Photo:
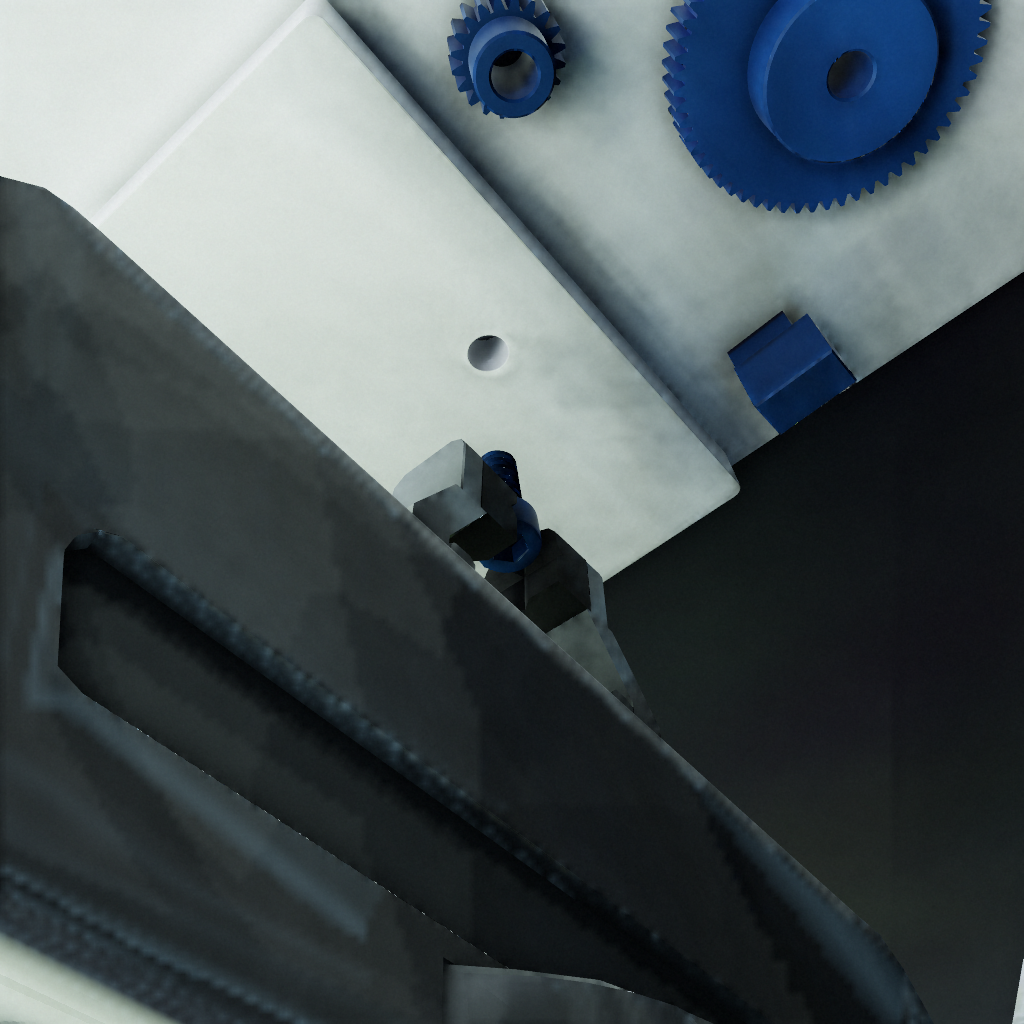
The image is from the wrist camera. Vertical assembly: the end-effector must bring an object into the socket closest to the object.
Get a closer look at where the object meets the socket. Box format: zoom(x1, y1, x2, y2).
zoom(350, 260, 620, 530)
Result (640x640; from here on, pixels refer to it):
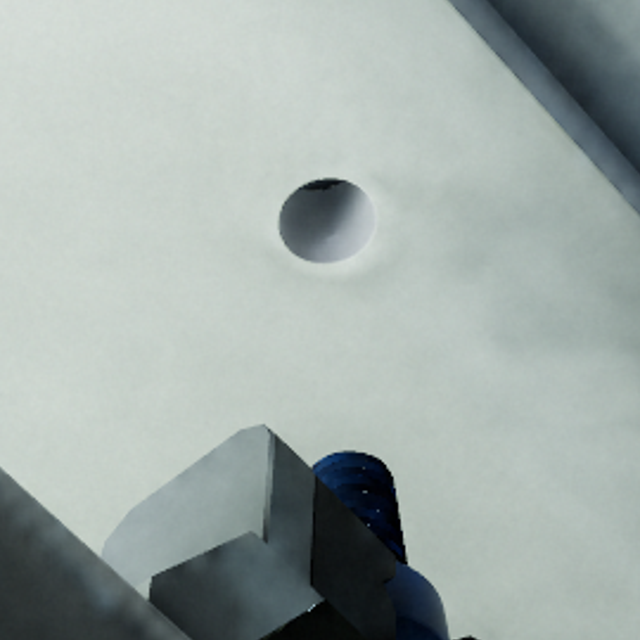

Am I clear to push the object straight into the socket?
Not yet. Tilt the object's tail end 4.6° away from the camera, pivoting on its leading end. Shift the object 2.3 mm right and 8.3 mm towards the camera. Then guide it straight in.

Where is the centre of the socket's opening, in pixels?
(327, 222)

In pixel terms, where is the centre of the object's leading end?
(347, 486)

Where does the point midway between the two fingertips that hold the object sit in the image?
(356, 619)

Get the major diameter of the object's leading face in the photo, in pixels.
94 px

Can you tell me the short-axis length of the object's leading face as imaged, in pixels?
79 px

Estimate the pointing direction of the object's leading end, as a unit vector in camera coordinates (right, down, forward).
[-0.08, -0.57, 0.82]

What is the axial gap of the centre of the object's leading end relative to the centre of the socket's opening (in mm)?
30.0 mm

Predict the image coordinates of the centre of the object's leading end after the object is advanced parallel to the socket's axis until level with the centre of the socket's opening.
(316, 300)

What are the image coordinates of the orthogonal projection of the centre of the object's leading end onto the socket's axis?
(361, 403)
